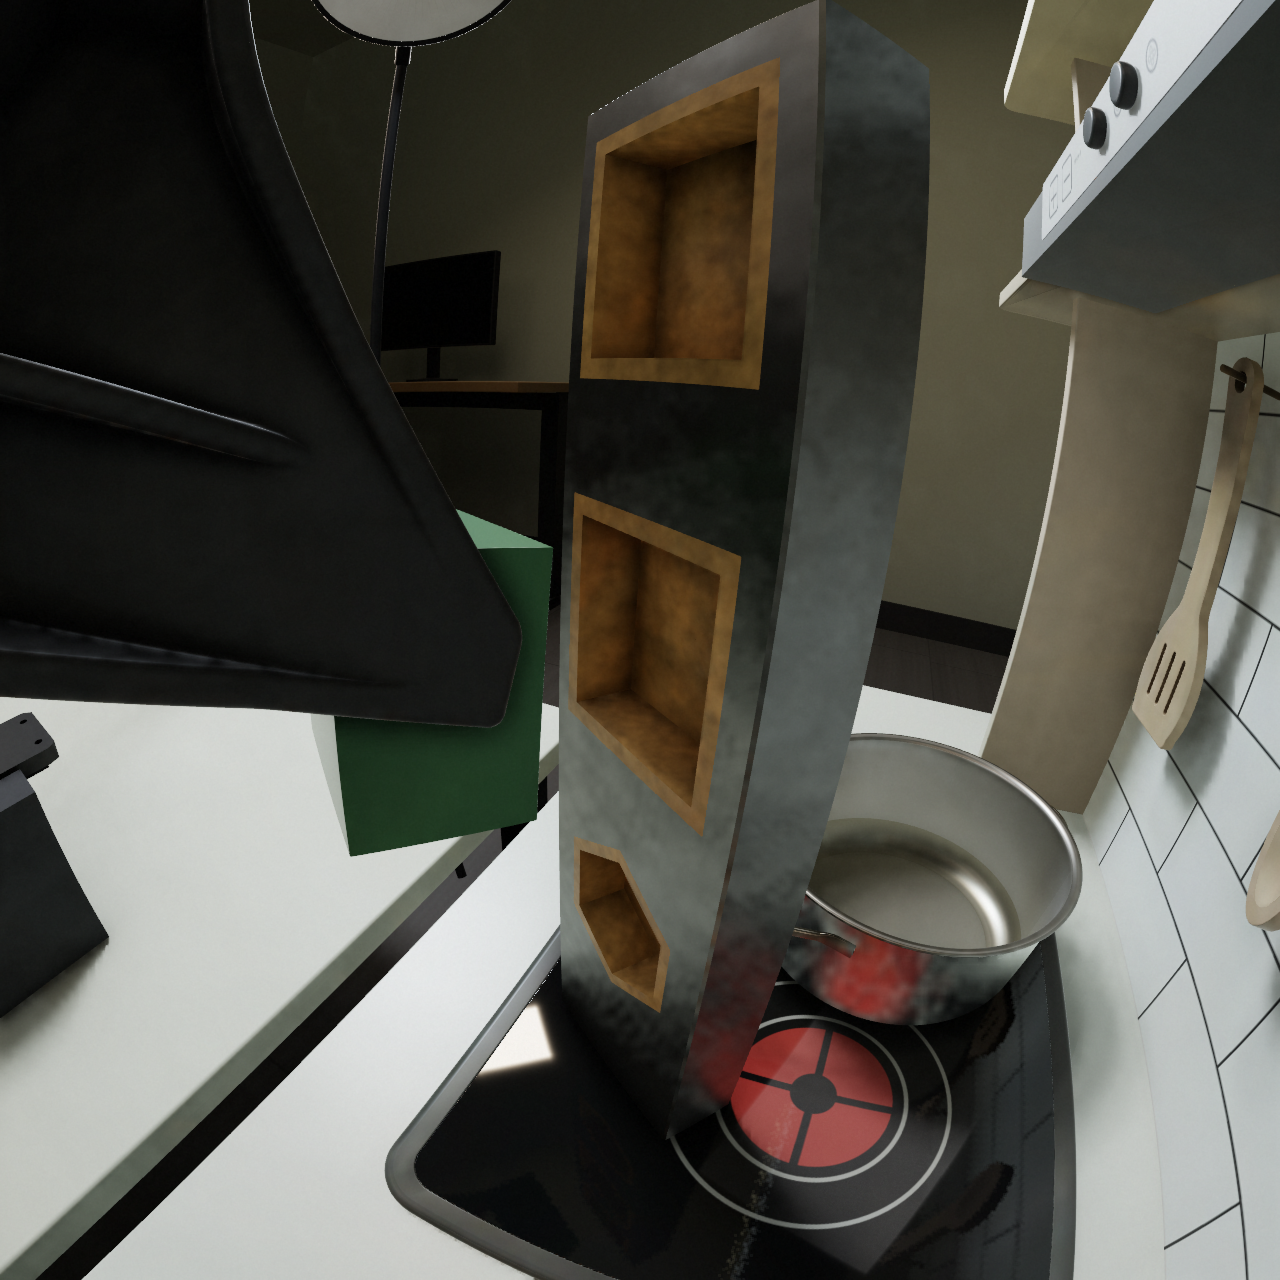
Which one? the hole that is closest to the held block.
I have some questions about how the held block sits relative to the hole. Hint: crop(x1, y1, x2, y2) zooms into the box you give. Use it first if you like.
crop(230, 280, 900, 950)
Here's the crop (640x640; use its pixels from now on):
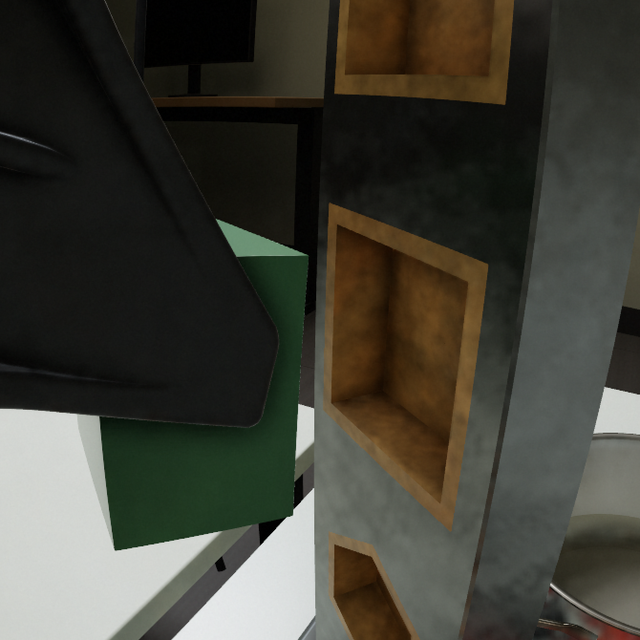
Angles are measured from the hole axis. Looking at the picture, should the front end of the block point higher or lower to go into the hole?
higher
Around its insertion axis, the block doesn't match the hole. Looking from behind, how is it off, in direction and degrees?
Counter-clockwise by 3.7°
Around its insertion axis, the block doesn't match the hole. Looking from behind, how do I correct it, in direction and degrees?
Clockwise by 3.7°
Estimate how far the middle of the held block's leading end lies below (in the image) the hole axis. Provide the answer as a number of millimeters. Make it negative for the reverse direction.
-4.7
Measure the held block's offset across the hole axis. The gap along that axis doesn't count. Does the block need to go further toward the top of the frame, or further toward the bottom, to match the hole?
Further toward the bottom
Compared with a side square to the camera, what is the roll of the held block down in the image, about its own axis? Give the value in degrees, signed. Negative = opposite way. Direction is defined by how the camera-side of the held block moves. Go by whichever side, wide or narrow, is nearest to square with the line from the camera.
+19.9
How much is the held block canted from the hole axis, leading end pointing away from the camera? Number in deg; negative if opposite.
+2.8
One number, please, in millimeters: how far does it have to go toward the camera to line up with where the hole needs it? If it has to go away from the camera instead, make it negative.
-1.3 mm
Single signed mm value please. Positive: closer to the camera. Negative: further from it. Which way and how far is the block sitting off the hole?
1.3
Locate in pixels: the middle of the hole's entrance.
(385, 355)
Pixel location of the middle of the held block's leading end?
(247, 351)
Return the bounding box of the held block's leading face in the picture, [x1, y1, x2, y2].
[210, 218, 309, 516]
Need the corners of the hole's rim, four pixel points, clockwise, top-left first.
(336, 224), (468, 282), (440, 504), (331, 402)
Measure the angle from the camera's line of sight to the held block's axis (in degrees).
69.7
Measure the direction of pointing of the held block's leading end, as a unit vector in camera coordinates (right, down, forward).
[0.83, -0.08, 0.56]
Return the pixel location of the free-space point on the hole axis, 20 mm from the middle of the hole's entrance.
(280, 376)
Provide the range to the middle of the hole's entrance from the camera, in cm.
10.7 cm
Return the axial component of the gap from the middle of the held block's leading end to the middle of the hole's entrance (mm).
25.2
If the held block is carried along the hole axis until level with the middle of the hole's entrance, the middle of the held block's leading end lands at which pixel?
(384, 328)
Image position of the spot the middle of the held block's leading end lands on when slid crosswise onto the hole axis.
(250, 381)
